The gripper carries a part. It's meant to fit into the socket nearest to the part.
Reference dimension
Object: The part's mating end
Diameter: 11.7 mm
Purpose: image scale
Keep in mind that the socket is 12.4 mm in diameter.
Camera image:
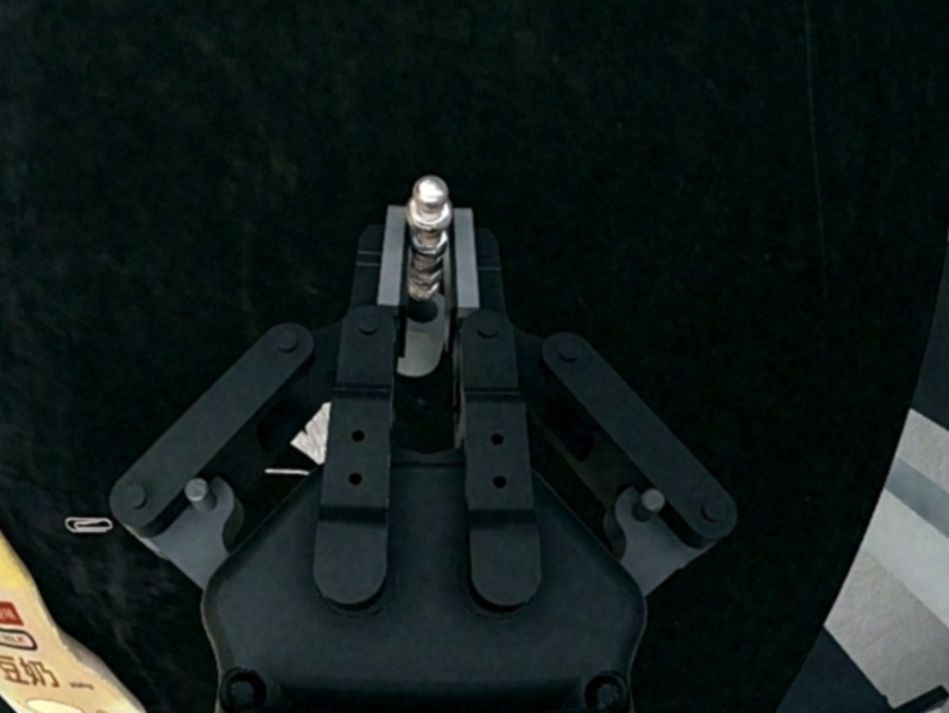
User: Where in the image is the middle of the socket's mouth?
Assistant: (421, 309)

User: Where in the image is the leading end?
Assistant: (423, 286)

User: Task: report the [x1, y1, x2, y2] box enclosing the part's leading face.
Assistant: [407, 271, 439, 302]

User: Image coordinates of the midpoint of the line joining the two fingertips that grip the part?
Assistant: (428, 248)

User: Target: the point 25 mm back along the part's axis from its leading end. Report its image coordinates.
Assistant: (424, 264)

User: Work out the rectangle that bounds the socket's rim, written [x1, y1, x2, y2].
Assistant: [404, 295, 438, 322]

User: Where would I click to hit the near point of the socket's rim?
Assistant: (418, 322)

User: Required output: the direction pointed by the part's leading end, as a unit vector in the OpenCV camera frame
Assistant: [-0.07, 0.35, 0.94]

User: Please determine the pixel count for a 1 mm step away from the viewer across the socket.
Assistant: 2.2

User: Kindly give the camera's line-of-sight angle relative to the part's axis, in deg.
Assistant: 17

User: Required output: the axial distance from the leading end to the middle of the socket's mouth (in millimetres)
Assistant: 6.2

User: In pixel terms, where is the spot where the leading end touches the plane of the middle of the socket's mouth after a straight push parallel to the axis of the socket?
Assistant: (421, 297)

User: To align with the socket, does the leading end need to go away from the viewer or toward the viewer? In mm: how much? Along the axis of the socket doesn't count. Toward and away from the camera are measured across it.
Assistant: 5.3 mm toward

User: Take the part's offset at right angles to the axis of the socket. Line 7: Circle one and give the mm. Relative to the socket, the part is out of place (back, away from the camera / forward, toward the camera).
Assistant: Back, away from the camera, 5.3 mm

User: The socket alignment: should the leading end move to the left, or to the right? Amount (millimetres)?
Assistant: 0.9 mm right

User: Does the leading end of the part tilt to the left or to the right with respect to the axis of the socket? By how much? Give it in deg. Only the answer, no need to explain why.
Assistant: 2° right

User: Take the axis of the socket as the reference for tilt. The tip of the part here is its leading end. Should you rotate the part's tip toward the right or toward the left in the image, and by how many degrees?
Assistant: Toward the left, 2°

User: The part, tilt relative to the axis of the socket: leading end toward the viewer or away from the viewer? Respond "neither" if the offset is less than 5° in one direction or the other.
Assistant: Away

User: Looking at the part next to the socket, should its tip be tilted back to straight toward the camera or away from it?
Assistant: Its tip should be tilted back toward the camera.

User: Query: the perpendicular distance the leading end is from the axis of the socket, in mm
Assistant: 5.4
